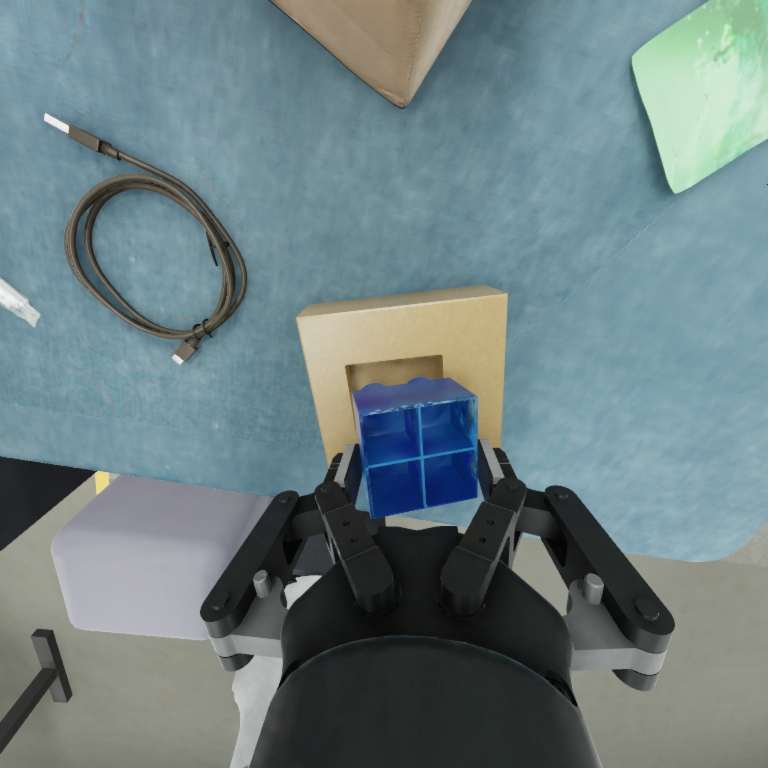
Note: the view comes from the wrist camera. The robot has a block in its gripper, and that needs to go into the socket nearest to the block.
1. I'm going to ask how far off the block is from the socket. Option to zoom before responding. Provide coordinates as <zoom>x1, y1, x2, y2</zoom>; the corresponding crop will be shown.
<zoom>250, 280, 480, 510</zoom>
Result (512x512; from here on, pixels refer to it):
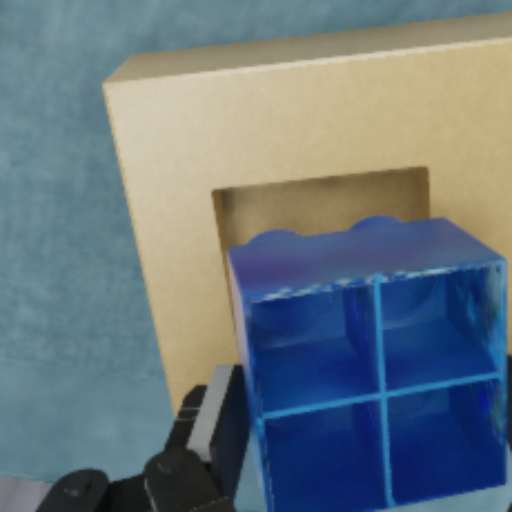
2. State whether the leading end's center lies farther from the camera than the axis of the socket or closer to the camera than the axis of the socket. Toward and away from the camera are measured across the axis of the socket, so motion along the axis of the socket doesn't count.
Farther
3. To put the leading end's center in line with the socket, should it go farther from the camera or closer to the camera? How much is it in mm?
8 mm closer
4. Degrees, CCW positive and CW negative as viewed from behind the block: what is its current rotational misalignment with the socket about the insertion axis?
-1.9°
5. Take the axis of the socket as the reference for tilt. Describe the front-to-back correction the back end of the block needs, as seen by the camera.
Leaning away from the camera
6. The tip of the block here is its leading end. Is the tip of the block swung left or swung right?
It's swung left.
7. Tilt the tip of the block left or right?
Right
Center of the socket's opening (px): x=329, y=275
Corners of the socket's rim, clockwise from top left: x=210, y=189, x=428, y=165, x=435, y=351, x=241, y=372
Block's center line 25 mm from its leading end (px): x=350, y=340
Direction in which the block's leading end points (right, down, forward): [-0.18, -0.28, 0.94]
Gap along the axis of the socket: 7 mm
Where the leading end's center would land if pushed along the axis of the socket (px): x=328, y=297
